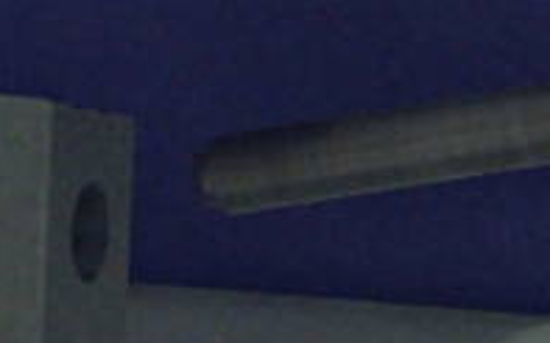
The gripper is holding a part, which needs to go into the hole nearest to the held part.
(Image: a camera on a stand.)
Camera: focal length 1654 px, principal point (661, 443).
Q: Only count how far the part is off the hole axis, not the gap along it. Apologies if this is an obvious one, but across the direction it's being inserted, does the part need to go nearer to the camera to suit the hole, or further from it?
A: further
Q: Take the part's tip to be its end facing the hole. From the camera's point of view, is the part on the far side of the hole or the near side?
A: The near side
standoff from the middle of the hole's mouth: 9.3 mm
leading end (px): (200, 179)
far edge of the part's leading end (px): (213, 180)
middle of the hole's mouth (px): (90, 232)
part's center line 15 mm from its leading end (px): (386, 149)
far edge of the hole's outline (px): (109, 233)
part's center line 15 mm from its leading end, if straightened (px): (392, 196)
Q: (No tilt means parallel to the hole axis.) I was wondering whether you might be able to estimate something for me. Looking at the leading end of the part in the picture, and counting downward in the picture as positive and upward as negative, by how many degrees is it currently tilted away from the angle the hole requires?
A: +13.6°
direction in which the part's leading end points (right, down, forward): [-0.98, 0.14, 0.12]
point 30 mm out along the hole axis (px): (464, 266)
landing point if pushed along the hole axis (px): (82, 168)
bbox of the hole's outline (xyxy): [70, 181, 109, 283]
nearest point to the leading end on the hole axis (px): (206, 243)
